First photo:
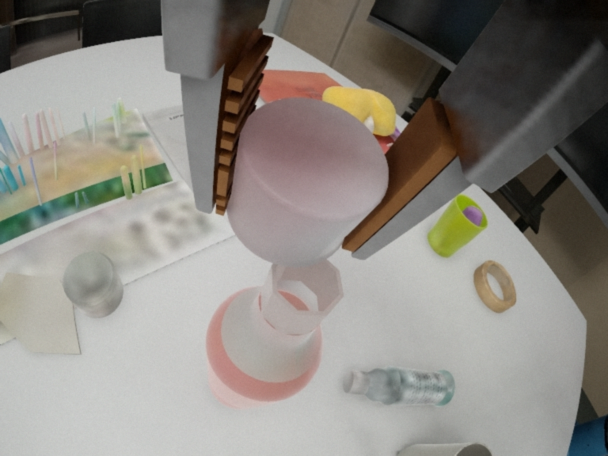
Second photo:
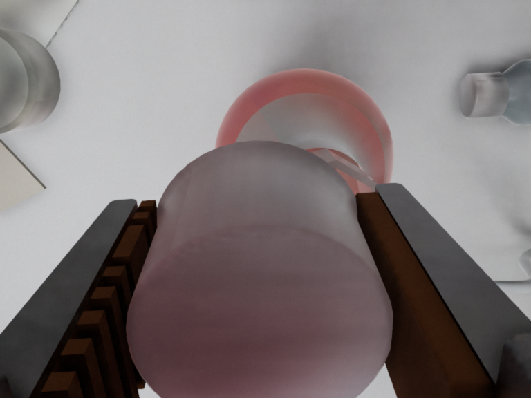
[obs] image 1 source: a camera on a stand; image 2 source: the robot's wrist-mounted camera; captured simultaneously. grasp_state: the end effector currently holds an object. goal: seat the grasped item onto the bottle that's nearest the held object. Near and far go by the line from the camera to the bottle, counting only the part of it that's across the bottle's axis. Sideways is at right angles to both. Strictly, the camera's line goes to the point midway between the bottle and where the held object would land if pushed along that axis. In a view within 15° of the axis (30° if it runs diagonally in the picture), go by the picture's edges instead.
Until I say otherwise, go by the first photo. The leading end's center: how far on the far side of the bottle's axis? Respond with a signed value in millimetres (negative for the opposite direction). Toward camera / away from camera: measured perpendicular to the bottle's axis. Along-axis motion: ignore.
0.8

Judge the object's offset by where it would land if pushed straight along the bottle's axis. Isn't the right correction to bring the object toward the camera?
Yes

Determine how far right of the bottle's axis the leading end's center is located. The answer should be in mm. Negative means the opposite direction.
-13.9

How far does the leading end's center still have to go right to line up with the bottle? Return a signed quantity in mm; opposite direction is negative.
13.9

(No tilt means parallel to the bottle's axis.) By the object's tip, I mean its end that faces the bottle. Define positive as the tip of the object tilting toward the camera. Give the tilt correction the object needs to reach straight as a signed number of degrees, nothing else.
12

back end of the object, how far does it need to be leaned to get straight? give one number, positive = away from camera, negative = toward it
+12°

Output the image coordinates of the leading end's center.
[290, 205]

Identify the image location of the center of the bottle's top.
[308, 280]

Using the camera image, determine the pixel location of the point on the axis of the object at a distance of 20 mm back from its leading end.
[316, 154]

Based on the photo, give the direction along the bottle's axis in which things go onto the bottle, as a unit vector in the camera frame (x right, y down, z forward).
[-0.30, 0.61, 0.74]

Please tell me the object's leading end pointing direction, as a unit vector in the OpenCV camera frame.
[-0.28, 0.42, 0.86]

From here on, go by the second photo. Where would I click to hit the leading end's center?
[258, 239]

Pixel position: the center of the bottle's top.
[327, 219]

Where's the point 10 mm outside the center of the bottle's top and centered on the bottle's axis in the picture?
[333, 234]

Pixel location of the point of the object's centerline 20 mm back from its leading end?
[260, 330]

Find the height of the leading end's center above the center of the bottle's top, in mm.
24.5 mm

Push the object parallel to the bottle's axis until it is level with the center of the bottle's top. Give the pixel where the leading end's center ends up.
[260, 202]

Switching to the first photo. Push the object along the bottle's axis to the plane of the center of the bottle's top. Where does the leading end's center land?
[269, 258]
